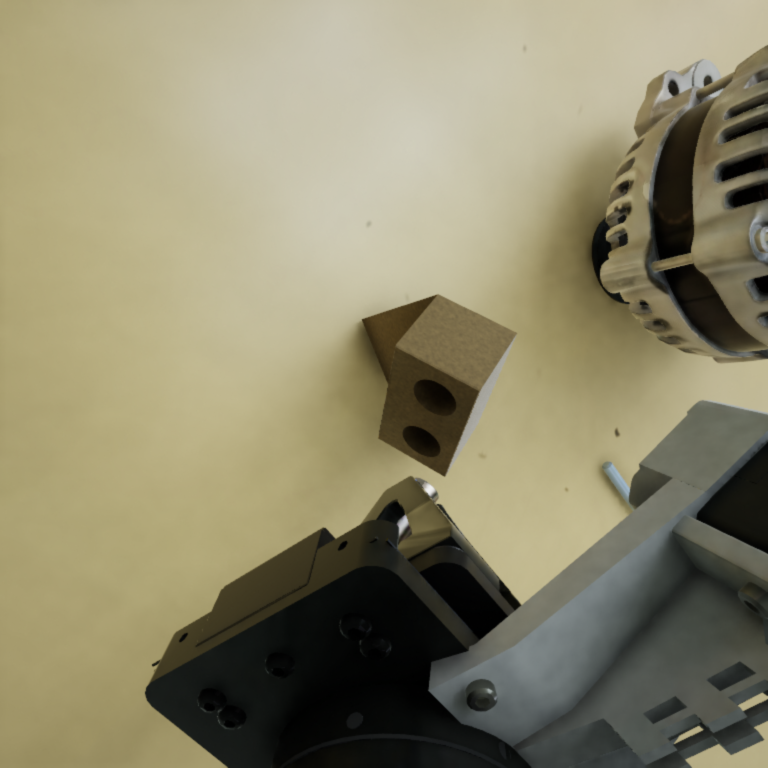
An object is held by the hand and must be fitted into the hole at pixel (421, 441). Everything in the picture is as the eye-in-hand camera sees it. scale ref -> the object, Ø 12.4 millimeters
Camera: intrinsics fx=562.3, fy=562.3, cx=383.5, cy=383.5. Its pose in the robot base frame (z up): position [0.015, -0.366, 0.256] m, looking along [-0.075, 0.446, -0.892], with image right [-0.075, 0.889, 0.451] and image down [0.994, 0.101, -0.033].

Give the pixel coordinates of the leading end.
(426, 487)

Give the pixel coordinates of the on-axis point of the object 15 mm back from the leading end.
(403, 518)

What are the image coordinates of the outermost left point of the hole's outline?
(403, 429)

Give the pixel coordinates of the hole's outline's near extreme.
(427, 431)

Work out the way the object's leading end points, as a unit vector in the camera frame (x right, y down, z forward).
[0.60, -0.67, 0.44]

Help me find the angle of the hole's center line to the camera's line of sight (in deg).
57.8°

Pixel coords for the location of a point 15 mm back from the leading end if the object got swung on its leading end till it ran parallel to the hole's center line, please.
(406, 518)

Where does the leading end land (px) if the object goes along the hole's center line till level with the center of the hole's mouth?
(443, 459)

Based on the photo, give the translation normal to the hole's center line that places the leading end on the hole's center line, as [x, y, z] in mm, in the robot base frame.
[-6.4, -8.7, -3.9]

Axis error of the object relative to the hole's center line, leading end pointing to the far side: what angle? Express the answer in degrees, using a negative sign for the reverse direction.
-7.8

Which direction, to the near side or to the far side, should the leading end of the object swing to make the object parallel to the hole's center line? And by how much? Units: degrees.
Far side, 7.8°

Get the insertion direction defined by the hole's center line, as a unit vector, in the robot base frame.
[-0.72, 0.65, -0.25]

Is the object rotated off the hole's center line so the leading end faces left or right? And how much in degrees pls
Right, 4.2°

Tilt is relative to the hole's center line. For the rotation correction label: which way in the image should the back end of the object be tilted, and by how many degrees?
Right, 4.2°

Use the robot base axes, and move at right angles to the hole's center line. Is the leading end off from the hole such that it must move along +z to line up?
No
